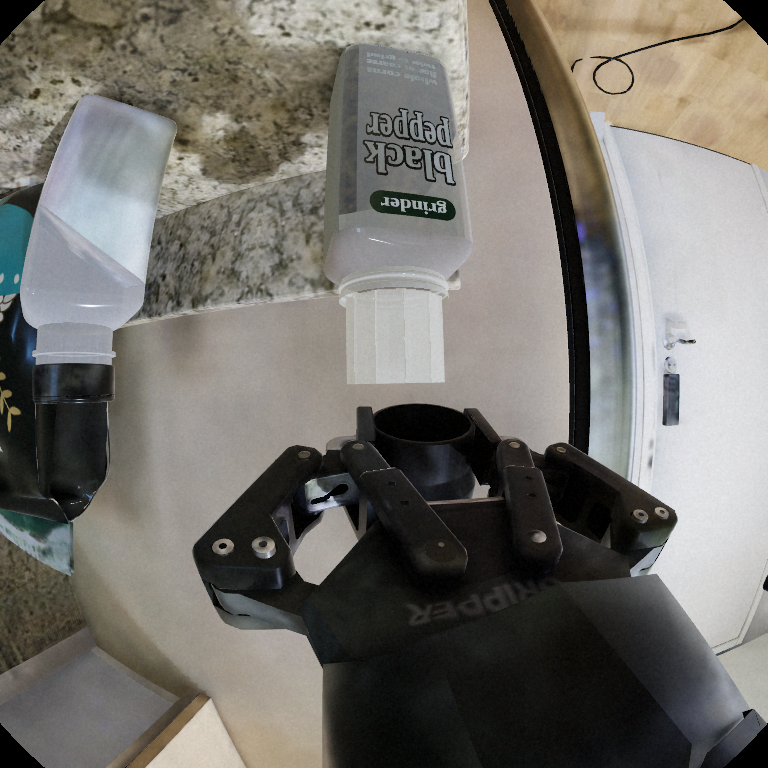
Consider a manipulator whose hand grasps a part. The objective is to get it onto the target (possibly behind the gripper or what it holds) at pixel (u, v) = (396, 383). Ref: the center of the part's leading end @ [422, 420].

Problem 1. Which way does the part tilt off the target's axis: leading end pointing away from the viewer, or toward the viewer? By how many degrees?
17 degrees toward
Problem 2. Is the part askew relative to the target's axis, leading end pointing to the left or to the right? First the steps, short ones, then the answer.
Leading end at [422, 420]
30 mm back along its center line: [418, 478]
If it were straight, that would be at [422, 486]
The difference has a component of 3.0 px to the left
At about 2.16 px/mm, that's 3.0 / 2.16 = 1.4 mm
Its tail end leans asin(1.4 / 30) = 3° that way, so its leading end points to the right
Final answer: Right
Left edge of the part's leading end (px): [369, 418]
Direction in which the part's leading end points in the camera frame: [0.01, -0.96, -0.29]
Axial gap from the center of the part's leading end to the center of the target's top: 16.4 mm
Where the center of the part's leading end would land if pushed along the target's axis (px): [421, 383]
